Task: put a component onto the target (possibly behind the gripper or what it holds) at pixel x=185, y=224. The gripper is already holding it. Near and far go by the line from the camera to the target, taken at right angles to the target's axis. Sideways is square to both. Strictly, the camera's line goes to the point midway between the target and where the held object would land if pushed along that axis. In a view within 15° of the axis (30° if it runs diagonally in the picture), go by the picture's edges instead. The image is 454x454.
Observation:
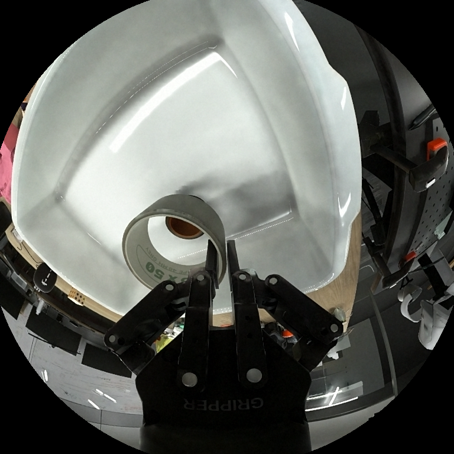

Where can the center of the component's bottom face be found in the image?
(182, 235)
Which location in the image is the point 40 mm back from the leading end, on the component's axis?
(173, 257)
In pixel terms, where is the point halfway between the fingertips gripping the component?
(222, 247)
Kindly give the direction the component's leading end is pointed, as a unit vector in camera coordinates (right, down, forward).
[-0.04, -0.40, 0.92]
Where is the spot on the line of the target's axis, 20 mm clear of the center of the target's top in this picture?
(181, 237)
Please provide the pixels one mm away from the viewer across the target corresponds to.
0.7
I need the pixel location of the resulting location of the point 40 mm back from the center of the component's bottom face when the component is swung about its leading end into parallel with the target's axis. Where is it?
(173, 267)
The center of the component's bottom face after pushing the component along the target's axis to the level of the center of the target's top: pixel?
(185, 225)
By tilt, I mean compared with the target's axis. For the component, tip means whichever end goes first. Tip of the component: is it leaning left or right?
Right.
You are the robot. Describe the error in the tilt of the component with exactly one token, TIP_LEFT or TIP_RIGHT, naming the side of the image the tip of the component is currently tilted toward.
TIP_RIGHT
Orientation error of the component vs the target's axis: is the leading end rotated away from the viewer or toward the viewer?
Away
